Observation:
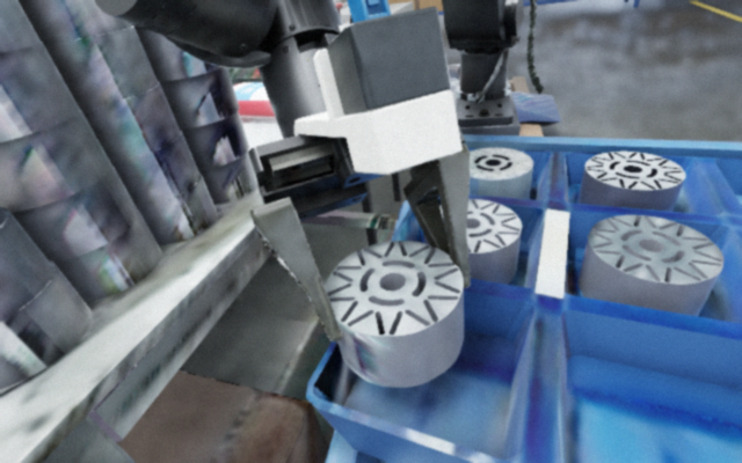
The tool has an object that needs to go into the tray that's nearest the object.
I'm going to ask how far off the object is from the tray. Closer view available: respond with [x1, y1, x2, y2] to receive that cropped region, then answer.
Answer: [180, 43, 600, 463]
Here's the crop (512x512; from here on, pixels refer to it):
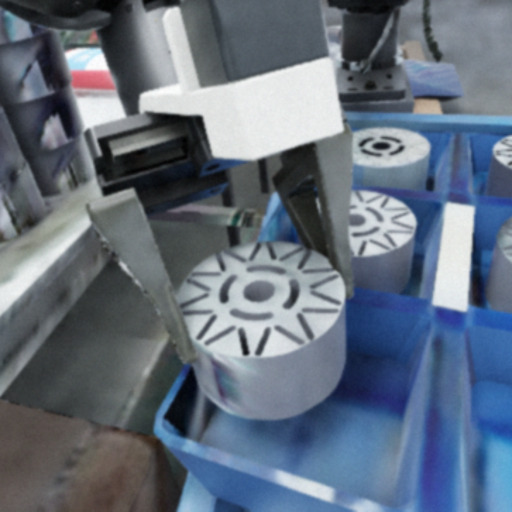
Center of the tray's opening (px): (305,369)
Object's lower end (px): (268,351)
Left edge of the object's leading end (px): (193,358)
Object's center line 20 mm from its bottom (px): (263,323)
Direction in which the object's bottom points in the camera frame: [0.14, 0.81, 0.56]
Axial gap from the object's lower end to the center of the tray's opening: 3.1 mm
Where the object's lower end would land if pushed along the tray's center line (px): (268,356)

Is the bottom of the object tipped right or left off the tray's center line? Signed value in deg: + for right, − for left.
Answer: 1

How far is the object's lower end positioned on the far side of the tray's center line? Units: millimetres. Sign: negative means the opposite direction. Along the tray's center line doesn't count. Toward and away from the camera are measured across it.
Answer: 9.5

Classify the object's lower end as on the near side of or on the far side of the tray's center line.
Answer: Far side

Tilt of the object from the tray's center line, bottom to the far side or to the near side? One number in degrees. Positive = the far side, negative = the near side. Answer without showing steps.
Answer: 0
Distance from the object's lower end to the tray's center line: 19.4 mm
